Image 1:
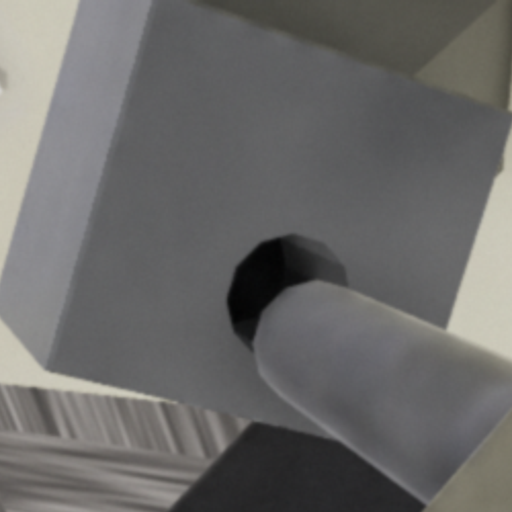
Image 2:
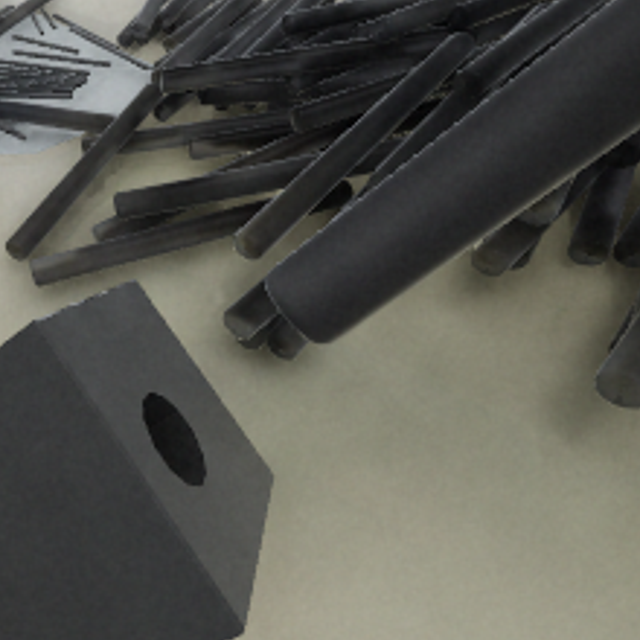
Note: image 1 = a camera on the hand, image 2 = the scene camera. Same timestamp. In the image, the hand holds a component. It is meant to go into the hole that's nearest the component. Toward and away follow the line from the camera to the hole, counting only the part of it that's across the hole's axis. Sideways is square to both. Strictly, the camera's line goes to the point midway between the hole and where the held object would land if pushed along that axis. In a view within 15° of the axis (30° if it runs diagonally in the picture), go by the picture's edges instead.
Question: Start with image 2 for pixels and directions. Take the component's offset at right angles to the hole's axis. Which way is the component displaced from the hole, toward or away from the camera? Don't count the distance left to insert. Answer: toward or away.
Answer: toward

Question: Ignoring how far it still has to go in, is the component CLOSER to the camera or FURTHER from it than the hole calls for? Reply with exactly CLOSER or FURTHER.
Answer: CLOSER

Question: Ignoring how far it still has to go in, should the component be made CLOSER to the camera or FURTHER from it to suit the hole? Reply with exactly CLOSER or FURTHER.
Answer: FURTHER

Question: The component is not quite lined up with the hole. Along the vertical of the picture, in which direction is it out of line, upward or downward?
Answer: Upward

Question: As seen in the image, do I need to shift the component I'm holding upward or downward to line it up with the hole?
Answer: downward

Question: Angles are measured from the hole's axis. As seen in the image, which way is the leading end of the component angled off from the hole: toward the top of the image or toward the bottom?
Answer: bottom

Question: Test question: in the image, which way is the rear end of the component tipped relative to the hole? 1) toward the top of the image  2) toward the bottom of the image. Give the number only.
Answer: 1

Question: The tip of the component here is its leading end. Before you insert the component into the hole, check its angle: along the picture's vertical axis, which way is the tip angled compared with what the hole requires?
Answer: Down
